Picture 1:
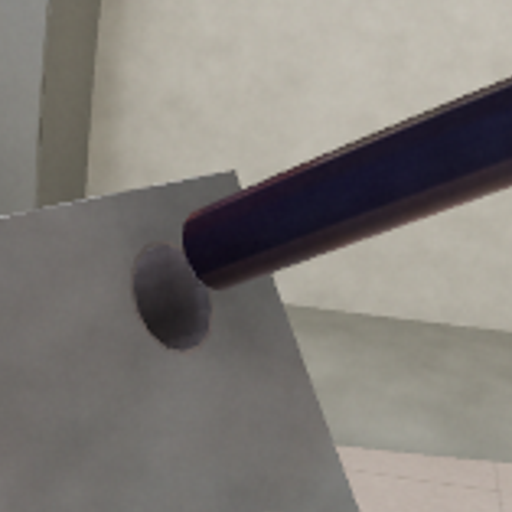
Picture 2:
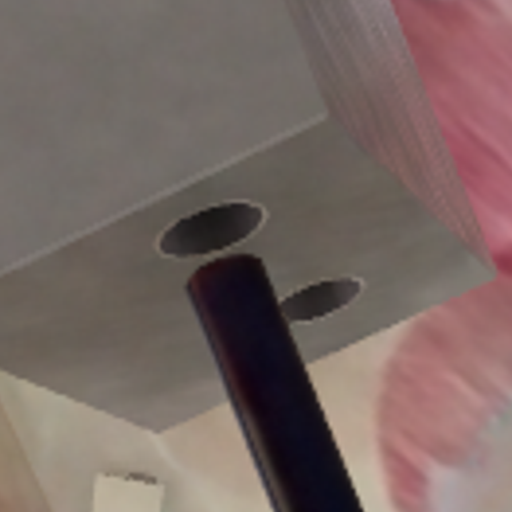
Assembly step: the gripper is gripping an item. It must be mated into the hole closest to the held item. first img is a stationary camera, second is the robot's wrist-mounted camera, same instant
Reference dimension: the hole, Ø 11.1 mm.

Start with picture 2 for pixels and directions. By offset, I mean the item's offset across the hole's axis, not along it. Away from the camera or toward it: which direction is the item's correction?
Away from the camera.
